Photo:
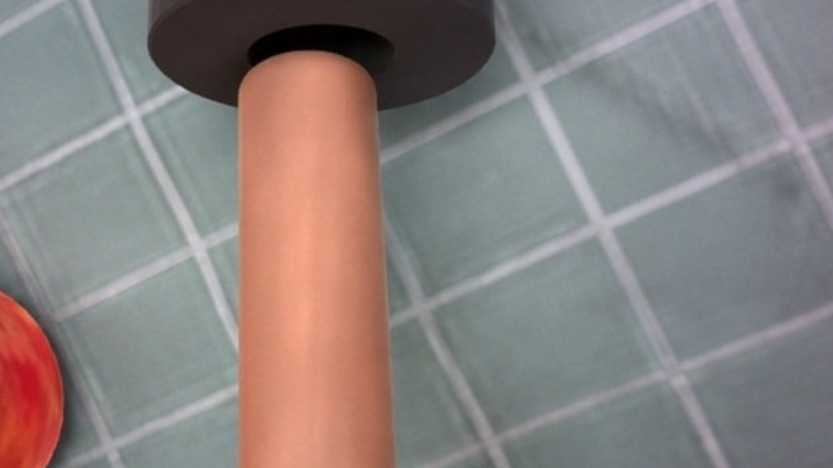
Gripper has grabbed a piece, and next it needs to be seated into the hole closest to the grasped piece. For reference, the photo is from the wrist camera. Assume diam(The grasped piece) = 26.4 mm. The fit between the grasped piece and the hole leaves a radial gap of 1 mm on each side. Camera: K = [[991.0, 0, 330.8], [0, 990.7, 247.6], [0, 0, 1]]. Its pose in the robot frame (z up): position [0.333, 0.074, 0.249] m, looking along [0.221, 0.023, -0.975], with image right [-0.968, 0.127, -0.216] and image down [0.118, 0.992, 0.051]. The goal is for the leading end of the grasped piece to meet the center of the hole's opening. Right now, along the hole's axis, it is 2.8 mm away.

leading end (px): x=307, y=80
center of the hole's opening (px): x=321, y=57
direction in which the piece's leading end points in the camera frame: [-0.03, -0.93, 0.36]
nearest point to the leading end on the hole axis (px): x=322, y=70
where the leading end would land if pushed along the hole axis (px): x=306, y=66
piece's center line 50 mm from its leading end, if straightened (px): x=309, y=337
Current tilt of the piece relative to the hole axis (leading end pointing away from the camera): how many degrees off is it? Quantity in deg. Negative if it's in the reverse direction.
9
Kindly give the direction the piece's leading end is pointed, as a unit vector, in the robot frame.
[0.00, -0.92, -0.39]
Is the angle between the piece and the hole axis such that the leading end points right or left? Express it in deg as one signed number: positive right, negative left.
-1
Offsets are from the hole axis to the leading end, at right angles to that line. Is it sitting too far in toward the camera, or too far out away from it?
Too far out away from it
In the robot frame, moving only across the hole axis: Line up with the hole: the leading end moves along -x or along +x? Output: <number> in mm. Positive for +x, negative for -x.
-3.9
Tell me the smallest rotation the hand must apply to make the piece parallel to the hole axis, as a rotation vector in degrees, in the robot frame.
[-8, 1, -3]
